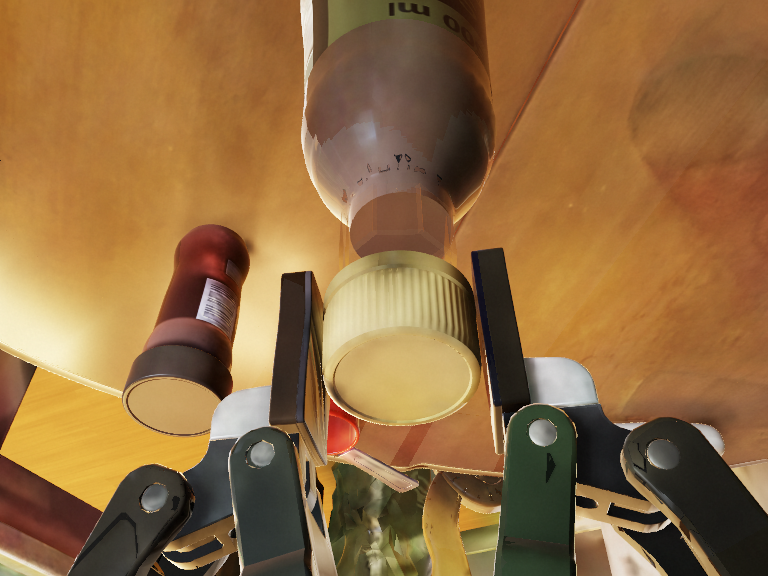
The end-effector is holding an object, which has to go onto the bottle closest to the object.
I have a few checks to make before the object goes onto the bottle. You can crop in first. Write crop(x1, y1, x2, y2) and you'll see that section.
crop(230, 170, 480, 420)
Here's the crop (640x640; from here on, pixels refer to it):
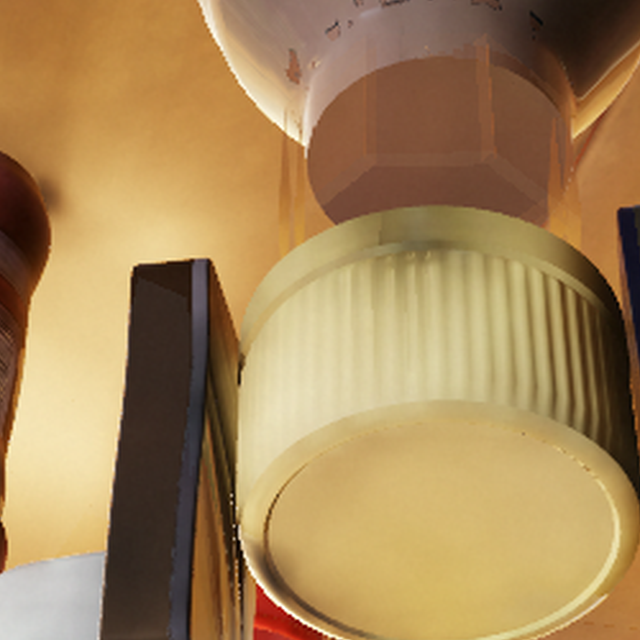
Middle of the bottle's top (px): [431, 268]
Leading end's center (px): [432, 352]
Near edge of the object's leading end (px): [429, 205]
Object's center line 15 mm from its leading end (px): [436, 487]
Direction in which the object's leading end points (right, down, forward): [0.00, -0.70, 0.72]
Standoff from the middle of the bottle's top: 7.5 mm
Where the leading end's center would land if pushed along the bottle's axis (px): [431, 291]
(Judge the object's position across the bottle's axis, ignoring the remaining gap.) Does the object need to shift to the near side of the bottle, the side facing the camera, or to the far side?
near
